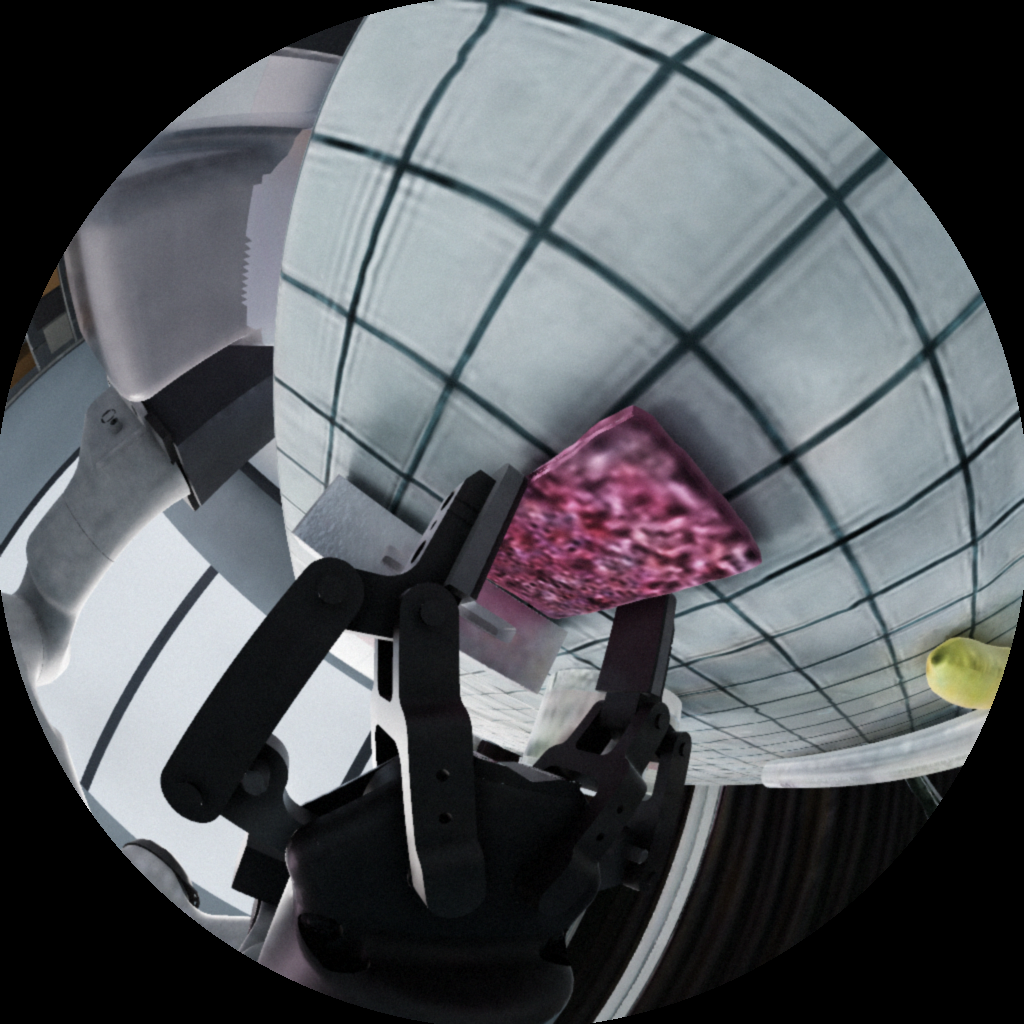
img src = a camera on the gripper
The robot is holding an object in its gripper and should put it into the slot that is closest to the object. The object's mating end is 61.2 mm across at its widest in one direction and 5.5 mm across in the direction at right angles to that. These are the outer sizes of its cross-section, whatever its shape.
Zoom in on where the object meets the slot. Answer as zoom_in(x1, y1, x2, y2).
zoom_in(260, 260, 860, 860)
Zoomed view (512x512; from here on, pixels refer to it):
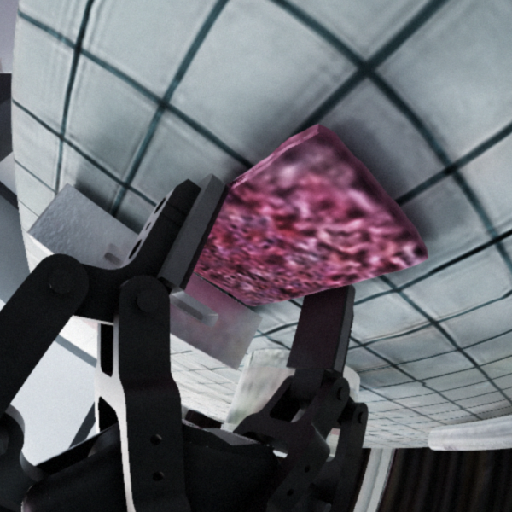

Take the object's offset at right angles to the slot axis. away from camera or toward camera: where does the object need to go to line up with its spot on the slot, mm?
toward camera, 21 mm

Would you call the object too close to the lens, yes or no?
No

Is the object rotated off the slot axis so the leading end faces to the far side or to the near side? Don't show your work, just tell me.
Near side

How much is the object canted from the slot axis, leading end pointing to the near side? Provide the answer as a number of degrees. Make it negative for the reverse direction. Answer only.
+12

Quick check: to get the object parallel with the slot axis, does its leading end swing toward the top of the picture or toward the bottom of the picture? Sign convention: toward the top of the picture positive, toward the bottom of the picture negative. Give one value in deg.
0

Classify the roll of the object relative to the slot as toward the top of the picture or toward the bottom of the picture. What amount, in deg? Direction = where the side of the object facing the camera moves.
4° down

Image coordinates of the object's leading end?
[206, 276]

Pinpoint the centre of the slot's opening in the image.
[161, 287]

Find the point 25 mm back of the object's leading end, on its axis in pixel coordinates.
[238, 264]

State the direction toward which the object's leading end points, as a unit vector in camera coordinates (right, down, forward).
[-0.55, 0.35, 0.76]

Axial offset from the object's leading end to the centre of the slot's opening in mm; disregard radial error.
Hard to tell from nearly end-on: probably 0 to 10 mm. A look from the side would help.

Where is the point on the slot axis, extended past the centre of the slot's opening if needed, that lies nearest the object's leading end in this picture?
[164, 286]

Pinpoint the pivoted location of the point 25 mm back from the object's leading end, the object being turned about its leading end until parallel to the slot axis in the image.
[228, 268]
